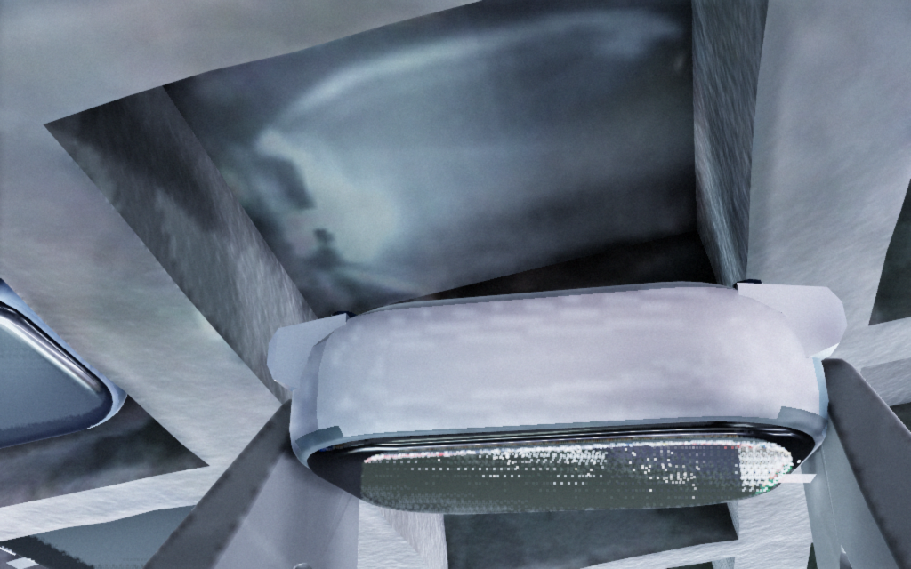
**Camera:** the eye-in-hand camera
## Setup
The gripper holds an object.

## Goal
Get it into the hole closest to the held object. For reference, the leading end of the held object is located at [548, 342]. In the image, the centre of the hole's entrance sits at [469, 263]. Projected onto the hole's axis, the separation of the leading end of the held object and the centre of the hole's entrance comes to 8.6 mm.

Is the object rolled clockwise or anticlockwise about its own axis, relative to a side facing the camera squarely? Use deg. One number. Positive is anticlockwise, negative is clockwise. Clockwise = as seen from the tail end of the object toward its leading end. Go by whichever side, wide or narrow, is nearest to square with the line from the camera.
4
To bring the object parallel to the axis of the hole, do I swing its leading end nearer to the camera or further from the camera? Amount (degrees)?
Further, 14°
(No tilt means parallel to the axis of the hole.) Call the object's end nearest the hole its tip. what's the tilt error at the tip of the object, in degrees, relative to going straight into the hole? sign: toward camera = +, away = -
+14°
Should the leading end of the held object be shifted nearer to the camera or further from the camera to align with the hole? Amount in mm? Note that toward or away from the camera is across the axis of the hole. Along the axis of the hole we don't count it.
Nearer, 4.0 mm
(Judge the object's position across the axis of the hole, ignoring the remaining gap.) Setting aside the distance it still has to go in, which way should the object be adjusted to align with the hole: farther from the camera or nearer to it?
Nearer
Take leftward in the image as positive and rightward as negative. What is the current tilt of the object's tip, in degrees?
-7°
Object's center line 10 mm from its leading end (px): [554, 440]
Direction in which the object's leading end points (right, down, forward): [0.00, -0.91, 0.41]
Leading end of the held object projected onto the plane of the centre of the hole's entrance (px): [535, 276]
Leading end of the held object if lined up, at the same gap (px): [478, 330]
